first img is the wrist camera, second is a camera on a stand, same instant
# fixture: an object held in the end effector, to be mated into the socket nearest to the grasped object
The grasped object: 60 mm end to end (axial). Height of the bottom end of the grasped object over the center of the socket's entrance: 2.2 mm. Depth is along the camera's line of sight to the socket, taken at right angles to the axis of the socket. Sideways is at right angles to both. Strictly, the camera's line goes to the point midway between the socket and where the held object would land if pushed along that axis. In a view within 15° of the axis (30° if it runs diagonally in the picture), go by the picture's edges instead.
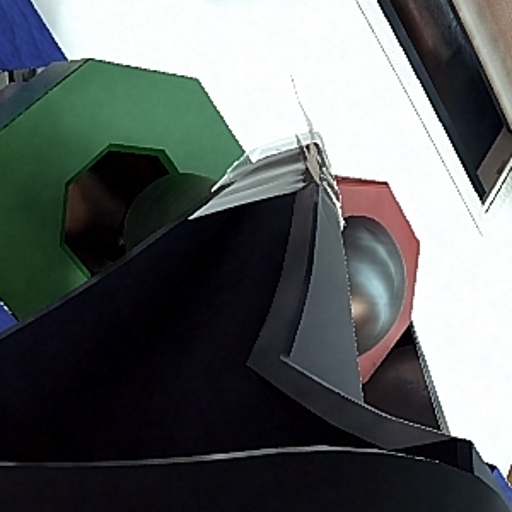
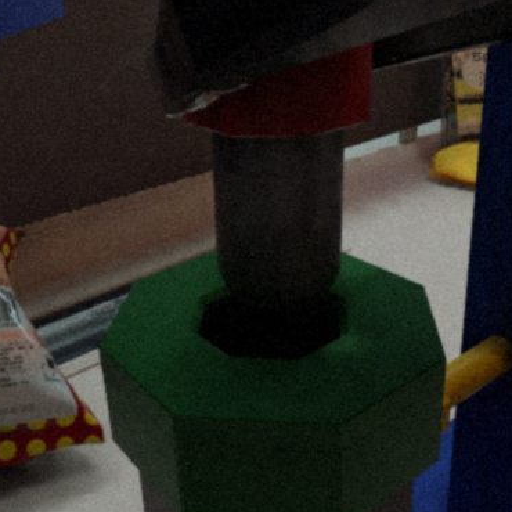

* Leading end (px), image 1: [168, 229]
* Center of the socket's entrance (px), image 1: [129, 217]
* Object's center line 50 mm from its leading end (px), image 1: [334, 286]
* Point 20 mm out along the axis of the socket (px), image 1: [179, 236]
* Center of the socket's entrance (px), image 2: [268, 315]
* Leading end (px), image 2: [278, 285]
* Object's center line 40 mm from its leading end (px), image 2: [276, 93]
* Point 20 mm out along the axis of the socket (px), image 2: [265, 220]
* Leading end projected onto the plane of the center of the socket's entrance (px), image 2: [278, 295]
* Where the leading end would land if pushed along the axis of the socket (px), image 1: [163, 227]

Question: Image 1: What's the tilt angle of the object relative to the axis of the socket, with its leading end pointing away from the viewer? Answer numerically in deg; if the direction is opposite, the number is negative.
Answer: +0.5

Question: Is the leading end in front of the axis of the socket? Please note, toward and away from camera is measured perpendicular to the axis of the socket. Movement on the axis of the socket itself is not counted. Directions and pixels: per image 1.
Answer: No

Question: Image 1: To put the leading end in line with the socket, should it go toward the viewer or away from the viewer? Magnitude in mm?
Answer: Toward, 8.3 mm

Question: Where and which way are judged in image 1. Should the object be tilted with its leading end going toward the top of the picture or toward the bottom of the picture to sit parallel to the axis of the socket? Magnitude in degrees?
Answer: Down, 0.7°

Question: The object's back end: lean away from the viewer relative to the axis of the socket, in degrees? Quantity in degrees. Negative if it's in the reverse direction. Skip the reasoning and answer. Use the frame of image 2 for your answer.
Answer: -0.7
